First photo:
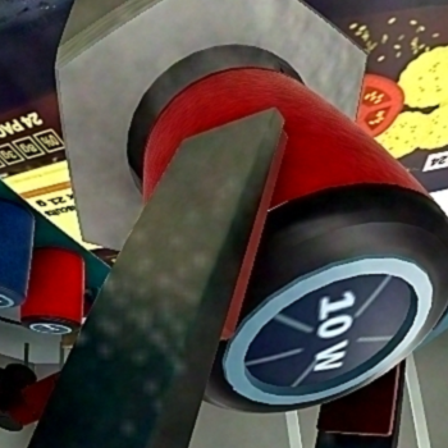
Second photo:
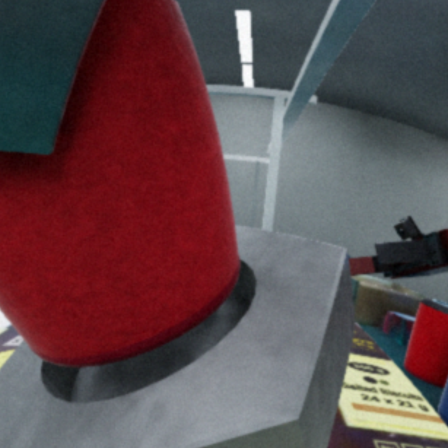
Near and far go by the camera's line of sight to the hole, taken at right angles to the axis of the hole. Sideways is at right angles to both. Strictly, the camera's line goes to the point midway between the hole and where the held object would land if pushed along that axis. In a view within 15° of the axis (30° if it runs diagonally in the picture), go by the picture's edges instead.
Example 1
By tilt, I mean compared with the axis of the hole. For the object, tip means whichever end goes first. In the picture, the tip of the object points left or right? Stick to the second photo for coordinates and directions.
left
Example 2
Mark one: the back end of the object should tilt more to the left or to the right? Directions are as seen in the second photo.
left
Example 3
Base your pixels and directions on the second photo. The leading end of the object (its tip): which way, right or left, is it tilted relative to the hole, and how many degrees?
Left, 5°
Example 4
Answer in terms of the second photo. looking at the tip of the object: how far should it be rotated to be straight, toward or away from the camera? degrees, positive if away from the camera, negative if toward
-6°
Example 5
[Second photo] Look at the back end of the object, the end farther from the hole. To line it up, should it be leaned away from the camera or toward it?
Away
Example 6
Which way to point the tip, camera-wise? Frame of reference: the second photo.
Toward the camera.
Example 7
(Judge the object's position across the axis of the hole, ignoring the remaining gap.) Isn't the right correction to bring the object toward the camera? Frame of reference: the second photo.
Yes
